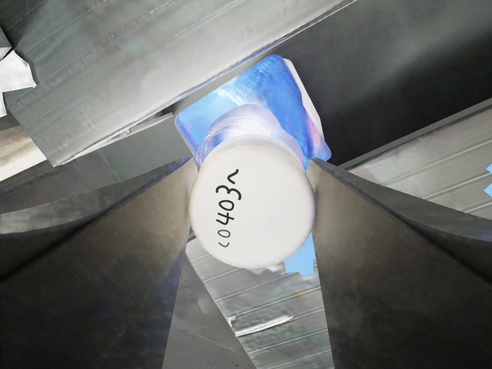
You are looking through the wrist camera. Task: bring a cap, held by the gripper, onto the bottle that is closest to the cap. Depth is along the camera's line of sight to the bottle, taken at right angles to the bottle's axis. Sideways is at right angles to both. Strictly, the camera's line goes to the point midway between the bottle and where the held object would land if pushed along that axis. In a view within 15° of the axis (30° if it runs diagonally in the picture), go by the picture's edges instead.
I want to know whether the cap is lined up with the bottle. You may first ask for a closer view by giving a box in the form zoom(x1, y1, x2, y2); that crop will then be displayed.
zoom(160, 80, 380, 300)
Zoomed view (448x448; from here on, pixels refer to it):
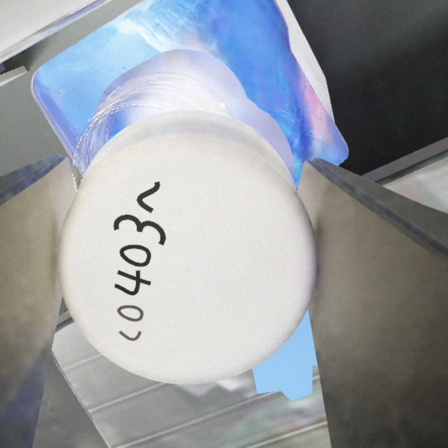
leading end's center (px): (187, 221)

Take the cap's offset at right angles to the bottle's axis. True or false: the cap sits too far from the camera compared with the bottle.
False

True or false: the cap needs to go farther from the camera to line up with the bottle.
True
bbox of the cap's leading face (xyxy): [76, 109, 299, 323]
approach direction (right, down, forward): [0.17, -0.34, 0.93]
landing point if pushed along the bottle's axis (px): (207, 174)
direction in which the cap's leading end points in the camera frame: [0.02, -0.27, 0.96]

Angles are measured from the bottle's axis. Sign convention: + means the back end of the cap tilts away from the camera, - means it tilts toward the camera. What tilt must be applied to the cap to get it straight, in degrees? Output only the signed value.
+8
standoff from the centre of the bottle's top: 29.5 mm
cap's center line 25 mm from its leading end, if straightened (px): (161, 280)
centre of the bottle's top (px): (140, 173)
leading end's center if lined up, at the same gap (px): (106, 218)

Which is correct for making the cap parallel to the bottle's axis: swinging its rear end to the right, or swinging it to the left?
left

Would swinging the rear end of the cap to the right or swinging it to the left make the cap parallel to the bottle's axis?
left
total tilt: 10°
